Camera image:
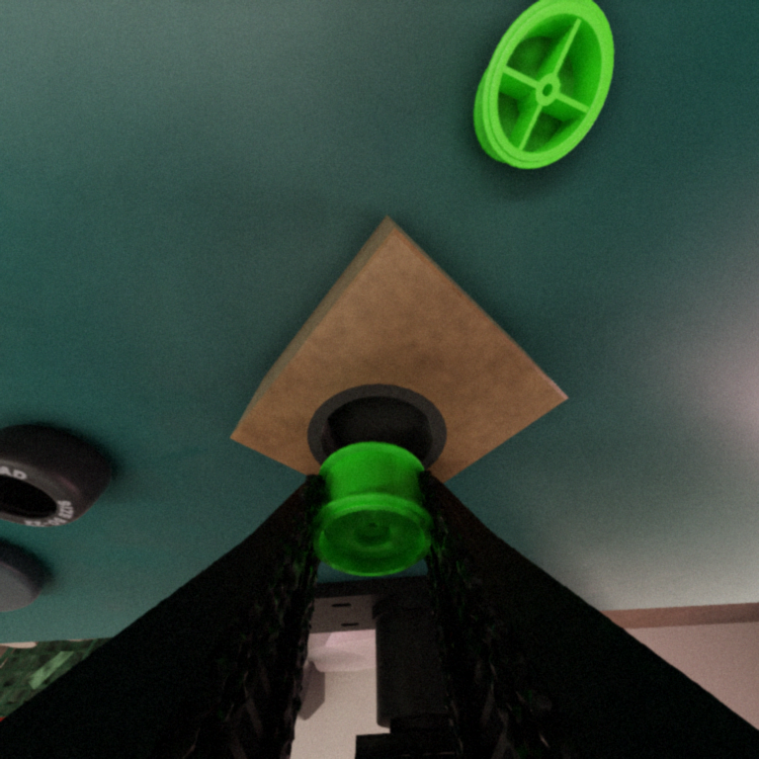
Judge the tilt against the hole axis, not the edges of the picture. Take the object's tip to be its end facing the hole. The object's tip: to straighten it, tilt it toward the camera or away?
Toward, by 4°.
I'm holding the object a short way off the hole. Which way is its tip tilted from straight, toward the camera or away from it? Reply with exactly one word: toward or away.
away
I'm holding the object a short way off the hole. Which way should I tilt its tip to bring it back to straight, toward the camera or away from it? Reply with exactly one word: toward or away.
toward
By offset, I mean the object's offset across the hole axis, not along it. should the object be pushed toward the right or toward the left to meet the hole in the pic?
toward the right
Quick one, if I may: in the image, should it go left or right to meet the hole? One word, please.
right
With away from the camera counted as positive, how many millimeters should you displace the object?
-10.7 mm
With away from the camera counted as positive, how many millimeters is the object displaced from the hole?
10.7 mm
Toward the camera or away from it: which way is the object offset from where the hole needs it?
Away
